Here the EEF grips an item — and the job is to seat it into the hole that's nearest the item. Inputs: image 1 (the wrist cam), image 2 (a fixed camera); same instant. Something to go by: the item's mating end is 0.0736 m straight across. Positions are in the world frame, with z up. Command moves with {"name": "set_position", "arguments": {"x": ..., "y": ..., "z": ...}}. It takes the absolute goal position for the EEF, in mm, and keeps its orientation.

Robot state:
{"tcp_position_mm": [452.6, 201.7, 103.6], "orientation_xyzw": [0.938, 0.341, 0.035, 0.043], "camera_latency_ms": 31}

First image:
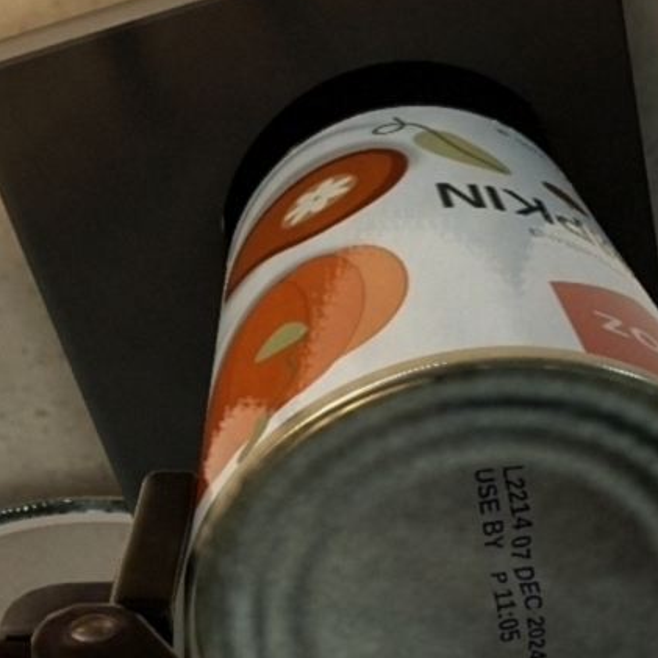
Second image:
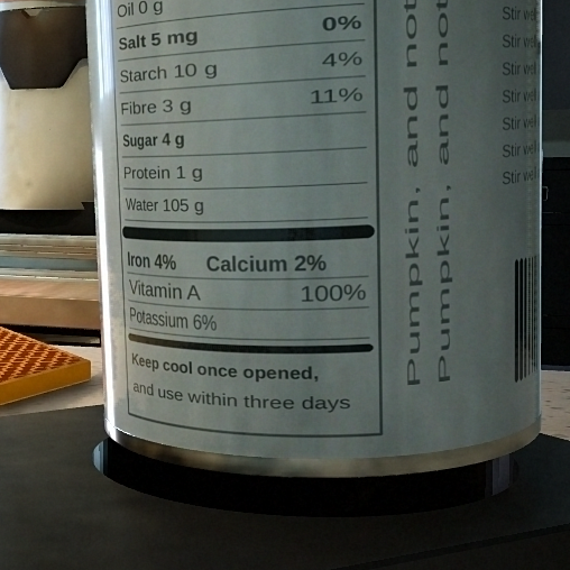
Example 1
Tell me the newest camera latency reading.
31 ms
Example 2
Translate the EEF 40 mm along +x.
{"name": "set_position", "arguments": {"x": 492.6, "y": 201.7, "z": 103.6}}
